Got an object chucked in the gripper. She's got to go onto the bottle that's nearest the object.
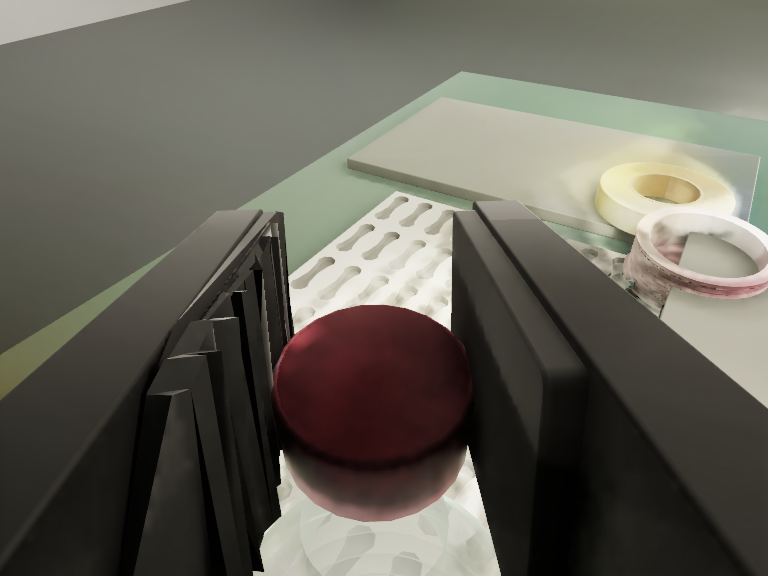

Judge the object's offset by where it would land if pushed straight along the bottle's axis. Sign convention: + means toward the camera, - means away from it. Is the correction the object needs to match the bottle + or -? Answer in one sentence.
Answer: The correction is +.
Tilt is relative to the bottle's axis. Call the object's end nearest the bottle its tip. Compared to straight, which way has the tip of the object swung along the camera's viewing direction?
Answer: Away from the camera
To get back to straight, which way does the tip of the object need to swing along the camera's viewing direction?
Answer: Toward the camera
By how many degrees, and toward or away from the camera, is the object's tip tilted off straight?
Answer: 6 degrees, away from the camera.
